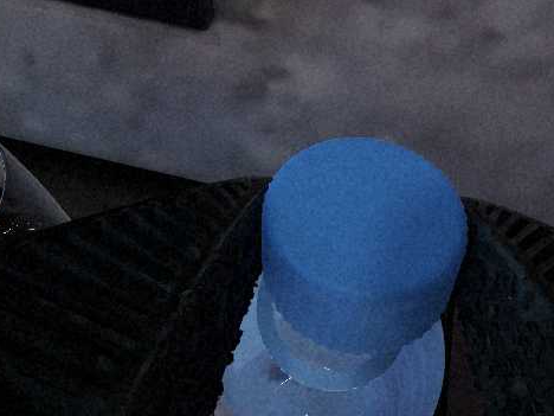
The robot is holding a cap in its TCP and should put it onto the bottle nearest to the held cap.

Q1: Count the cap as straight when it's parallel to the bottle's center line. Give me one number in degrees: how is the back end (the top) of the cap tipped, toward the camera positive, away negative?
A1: -14°
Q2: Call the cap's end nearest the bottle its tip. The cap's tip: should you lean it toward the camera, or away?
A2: away
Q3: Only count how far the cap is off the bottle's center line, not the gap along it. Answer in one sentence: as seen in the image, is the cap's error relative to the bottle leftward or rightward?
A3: Its error is rightward.
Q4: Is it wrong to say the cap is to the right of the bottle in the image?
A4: No
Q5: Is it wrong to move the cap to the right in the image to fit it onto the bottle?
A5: Yes
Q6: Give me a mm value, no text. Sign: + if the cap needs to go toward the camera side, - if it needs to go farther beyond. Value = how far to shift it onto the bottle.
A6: -3
